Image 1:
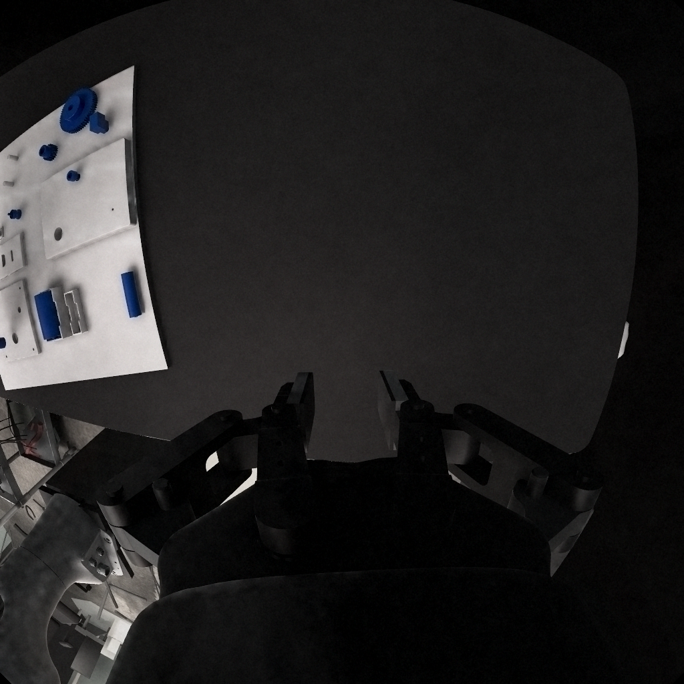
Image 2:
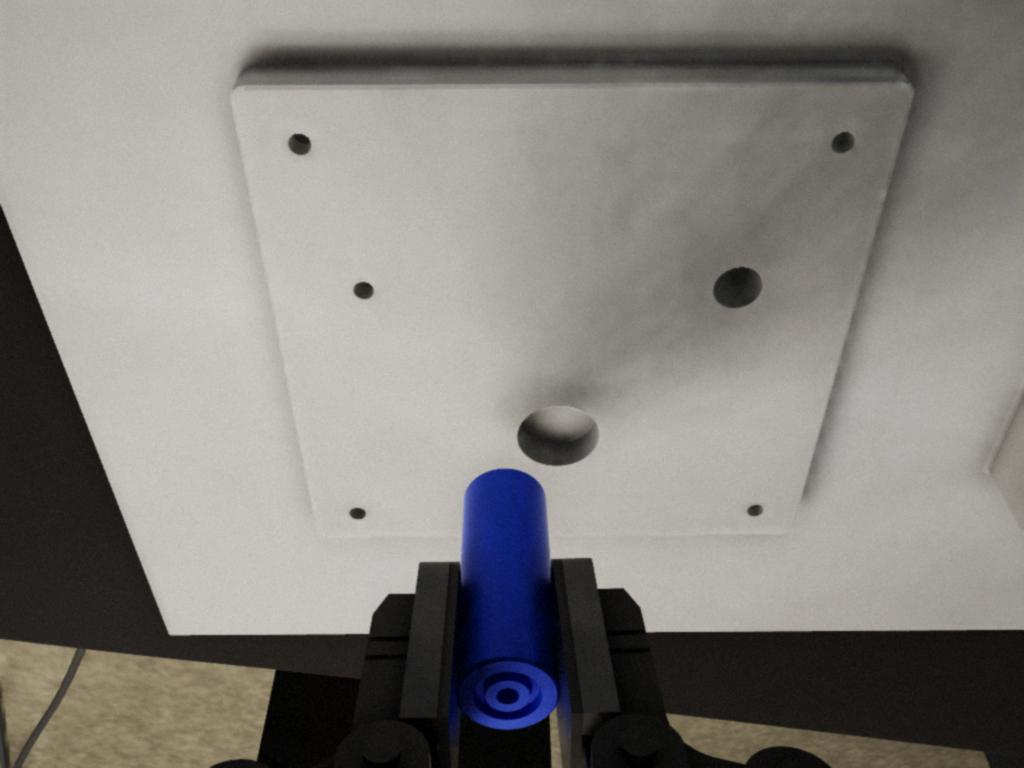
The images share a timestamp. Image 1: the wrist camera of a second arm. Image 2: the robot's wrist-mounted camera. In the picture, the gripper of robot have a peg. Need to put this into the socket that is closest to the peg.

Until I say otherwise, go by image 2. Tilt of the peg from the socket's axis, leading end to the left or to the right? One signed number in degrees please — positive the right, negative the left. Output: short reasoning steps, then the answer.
Leading end at (504, 500)
30 mm back along its center line: (506, 609)
If it were straight, that would be at (504, 627)
The difference has a component of 2.7 px to the right
At about 5.81 px/mm, that's 2.7 / 5.81 = 0.5 mm
Its tail end leans asin(0.5 / 30) = 1° that way, so its leading end points to the left
=> -1
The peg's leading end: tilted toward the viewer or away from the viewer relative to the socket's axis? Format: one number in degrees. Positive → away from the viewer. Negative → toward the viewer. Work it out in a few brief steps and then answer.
If it were straight, the peg would be seen about 47° from end-on
It's seen about 38° from end-on
Its tail end leans 47 - 38 = 9° toward the viewer, so its leading end points away from the viewer
=> 9
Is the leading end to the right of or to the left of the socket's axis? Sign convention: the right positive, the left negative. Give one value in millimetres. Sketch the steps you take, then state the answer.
Leading end at (504, 500), socket at (558, 436)
Gap along the axis ≈ 17.7 mm
Pushed straight in, it lands at (504, 438)
Its miss has a component of 53.7 px to the left
Scale that way ≈ 4.73 px/mm
Offset = 53.7 / 4.73 = 11.4 mm
=> -11.4
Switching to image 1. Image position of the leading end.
(3, 342)
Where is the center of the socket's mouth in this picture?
(15, 338)
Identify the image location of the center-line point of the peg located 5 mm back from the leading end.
(1, 343)
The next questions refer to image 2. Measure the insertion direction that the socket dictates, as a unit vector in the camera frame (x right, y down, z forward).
[-0.01, -0.65, 0.76]
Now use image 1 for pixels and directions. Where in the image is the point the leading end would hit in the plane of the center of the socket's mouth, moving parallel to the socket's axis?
(11, 339)
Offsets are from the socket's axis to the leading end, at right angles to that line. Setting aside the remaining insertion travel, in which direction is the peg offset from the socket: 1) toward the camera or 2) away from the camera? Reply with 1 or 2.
2
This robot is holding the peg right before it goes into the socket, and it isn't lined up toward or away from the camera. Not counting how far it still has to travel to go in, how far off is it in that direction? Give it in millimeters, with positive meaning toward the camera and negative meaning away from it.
-11.4 mm
